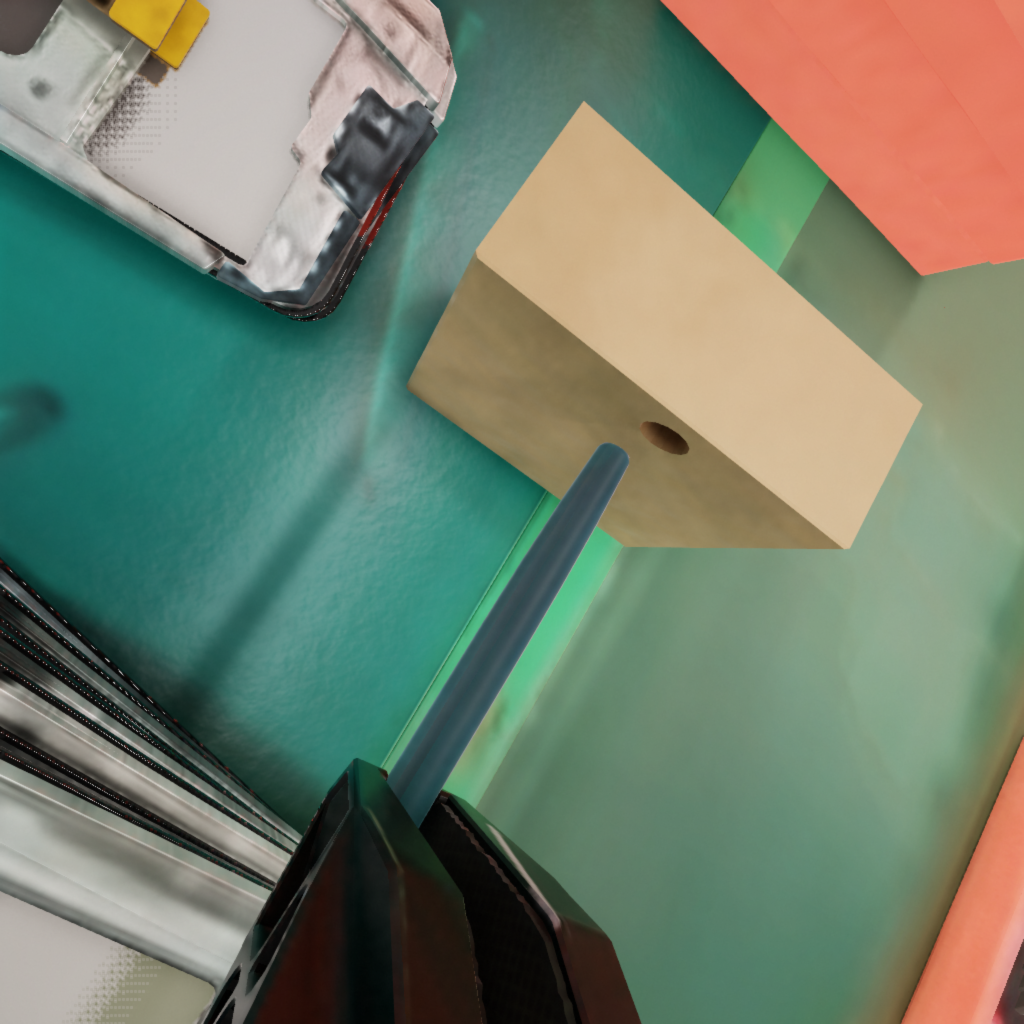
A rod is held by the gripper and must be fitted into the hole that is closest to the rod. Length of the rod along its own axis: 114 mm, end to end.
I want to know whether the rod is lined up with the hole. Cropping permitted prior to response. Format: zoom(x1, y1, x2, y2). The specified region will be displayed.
zoom(460, 300, 770, 610)
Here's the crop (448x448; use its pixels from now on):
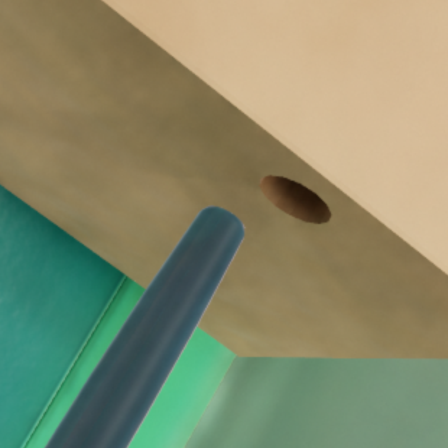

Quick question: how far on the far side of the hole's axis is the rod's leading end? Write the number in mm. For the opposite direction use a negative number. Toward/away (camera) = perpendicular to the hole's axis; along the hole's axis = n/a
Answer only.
-4

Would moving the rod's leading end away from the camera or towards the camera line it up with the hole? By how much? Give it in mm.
4 mm away

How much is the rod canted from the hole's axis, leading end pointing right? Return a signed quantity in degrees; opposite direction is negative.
0

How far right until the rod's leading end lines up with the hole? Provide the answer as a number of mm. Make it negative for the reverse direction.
5

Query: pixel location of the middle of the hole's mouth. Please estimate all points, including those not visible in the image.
(294, 200)

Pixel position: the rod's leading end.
(227, 215)

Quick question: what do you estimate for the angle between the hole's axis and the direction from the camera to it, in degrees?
66

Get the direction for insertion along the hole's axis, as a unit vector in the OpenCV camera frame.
[0.53, -0.83, 0.20]

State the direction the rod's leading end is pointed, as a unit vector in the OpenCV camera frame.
[0.52, -0.83, 0.20]

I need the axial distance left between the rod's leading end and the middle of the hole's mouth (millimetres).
7

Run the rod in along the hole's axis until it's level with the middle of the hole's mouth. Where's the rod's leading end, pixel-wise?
(261, 160)

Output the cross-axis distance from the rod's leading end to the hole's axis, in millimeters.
7
